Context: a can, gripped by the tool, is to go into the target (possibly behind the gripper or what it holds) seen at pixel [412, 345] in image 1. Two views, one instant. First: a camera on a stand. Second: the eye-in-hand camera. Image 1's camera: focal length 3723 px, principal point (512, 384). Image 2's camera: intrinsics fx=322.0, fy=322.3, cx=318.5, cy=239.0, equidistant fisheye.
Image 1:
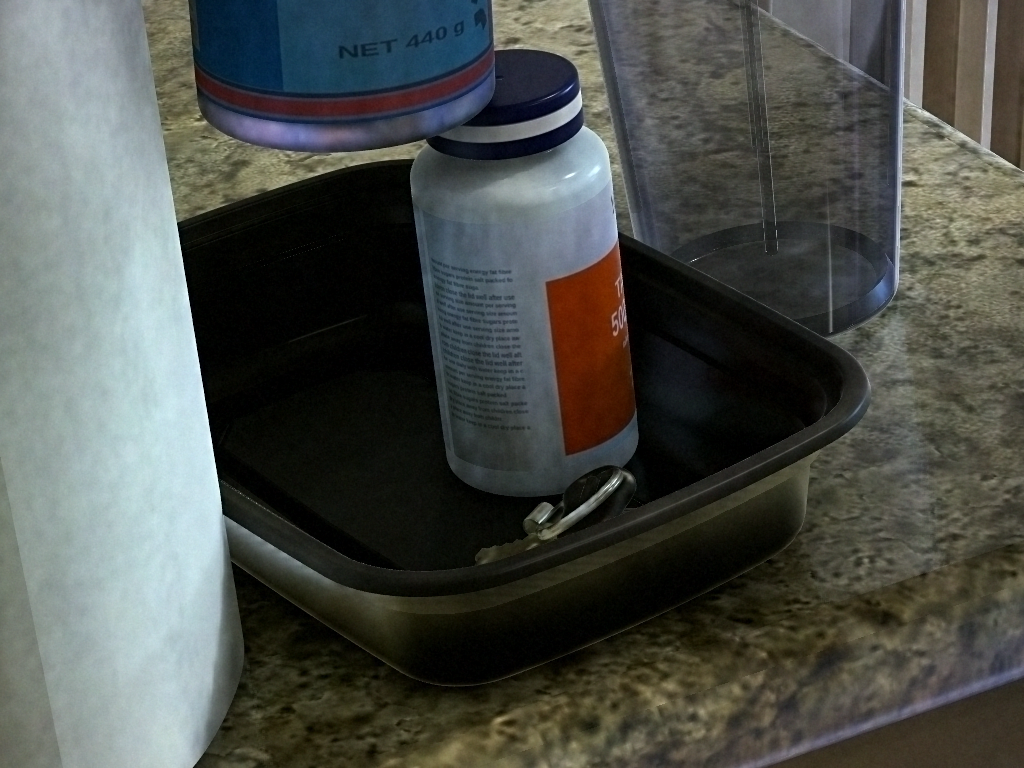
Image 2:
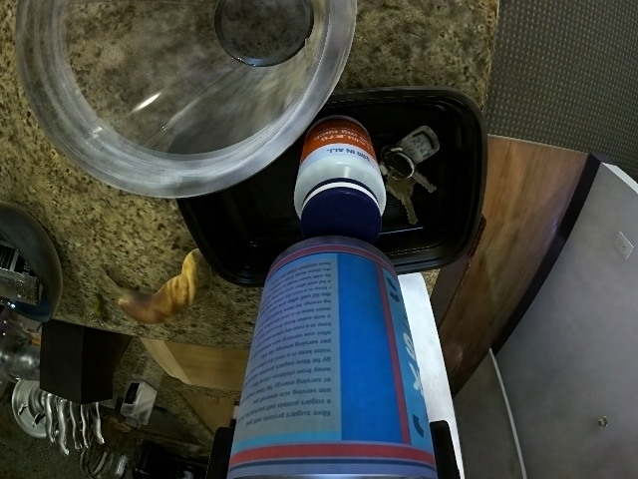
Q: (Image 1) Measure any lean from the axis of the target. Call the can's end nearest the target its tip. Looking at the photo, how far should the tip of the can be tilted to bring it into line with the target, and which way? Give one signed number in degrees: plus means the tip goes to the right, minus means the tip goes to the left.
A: 3.7°

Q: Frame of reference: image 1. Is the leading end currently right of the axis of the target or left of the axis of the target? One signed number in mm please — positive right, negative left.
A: -8

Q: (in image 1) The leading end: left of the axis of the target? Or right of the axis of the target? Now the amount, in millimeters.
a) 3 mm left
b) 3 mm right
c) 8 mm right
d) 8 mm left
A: d

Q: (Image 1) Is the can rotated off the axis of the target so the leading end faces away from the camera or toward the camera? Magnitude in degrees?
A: Toward, 0.8°

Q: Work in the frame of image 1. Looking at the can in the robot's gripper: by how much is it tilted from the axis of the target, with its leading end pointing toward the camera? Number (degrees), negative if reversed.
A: 0.8

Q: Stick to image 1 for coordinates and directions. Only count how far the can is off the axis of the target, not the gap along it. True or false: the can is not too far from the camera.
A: True

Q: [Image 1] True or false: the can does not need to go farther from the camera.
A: False
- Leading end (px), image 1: (347, 99)
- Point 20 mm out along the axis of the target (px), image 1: (403, 274)
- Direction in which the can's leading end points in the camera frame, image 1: [0.05, 0.90, 0.43]
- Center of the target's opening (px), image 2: (330, 205)
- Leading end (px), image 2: (331, 288)
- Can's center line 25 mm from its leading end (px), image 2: (332, 323)
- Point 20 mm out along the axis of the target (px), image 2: (330, 222)
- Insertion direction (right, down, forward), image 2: [0.03, -0.62, 0.78]
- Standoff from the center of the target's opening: 70 mm
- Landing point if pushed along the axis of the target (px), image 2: (332, 216)
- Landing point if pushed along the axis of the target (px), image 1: (383, 356)

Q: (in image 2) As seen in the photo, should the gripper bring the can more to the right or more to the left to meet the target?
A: It should bring it more to the left.

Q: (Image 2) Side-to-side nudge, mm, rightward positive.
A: -1 mm
